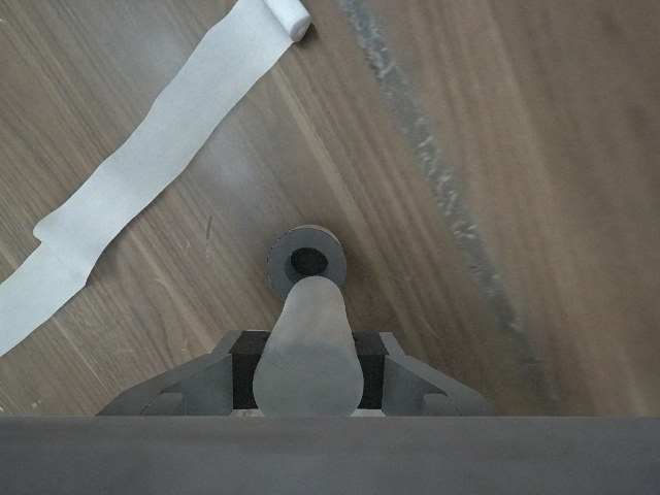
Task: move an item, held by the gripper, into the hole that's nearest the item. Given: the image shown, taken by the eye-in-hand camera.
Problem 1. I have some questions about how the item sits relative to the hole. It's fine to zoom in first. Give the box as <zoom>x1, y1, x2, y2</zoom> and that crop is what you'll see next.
<zoom>170, 205, 460, 495</zoom>
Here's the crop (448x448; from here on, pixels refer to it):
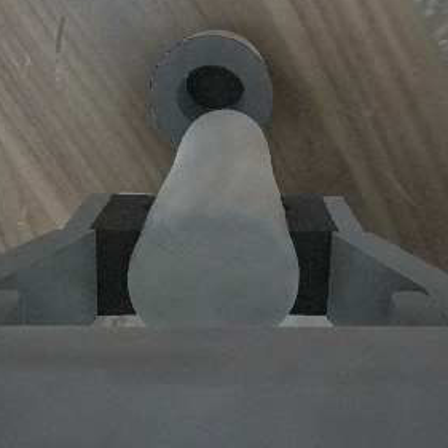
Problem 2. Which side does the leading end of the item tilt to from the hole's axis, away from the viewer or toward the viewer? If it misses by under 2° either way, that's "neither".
away
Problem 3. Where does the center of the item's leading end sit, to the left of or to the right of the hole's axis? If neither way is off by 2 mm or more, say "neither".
right
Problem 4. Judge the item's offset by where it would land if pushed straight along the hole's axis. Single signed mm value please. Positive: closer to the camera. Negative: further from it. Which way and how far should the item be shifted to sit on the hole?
9.5
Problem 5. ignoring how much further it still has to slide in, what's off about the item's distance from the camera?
it's too far
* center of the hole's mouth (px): (211,96)
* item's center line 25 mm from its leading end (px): (223,169)
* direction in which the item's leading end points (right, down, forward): [-0.03, -0.10, 0.99]
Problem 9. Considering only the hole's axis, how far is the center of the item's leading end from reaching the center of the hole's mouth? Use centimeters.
Can't tell exactly from nearly end-on: roughly 2.30 to 4.20 cm. A look from the side would settle it.
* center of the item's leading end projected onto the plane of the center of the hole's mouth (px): (227,120)
